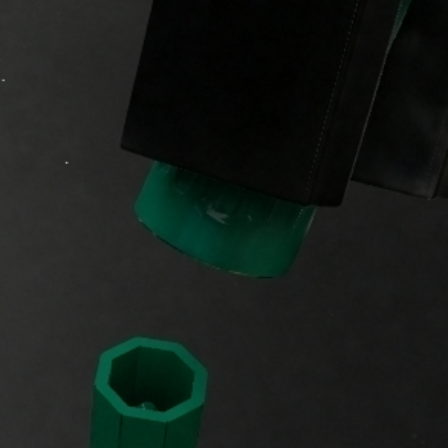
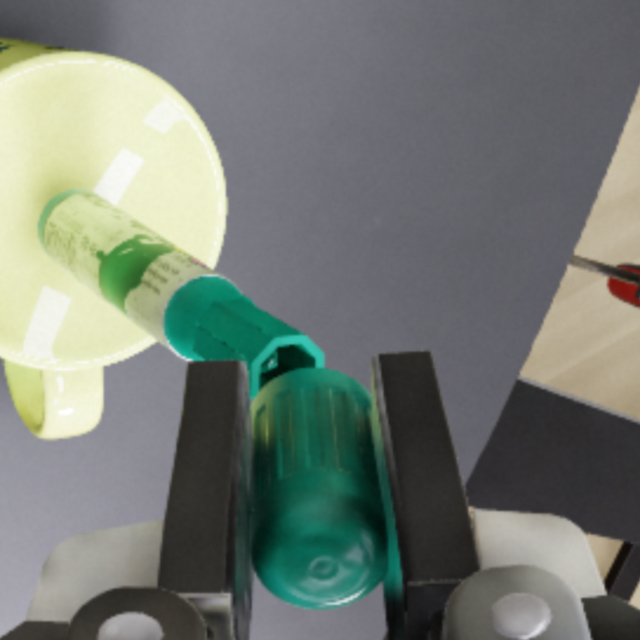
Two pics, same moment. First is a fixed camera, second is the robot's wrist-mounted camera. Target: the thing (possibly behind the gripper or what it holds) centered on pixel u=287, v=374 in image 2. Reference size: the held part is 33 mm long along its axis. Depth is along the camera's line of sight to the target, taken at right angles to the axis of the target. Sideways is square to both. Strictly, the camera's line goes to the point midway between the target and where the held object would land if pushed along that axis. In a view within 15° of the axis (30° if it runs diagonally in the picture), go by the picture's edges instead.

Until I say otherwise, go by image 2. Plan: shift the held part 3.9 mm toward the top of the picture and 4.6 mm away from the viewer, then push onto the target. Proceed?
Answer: Not yet. Tilt the held part's rear end 19.5° toward the top of the picture and 19.0° away from the viewer, pivoting on its leading end. Then make that move, and guide it straight on.
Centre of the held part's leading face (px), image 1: [210, 237]
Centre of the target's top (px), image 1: [151, 378]
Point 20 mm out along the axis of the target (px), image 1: [167, 250]
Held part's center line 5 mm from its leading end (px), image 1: [230, 195]
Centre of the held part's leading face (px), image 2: [312, 424]
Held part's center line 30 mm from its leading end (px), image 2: [323, 549]
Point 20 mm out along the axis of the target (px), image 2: [358, 419]
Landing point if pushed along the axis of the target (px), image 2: [251, 380]
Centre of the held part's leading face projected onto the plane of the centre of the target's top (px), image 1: [192, 355]
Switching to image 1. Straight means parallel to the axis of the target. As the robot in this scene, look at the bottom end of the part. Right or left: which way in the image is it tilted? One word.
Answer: left
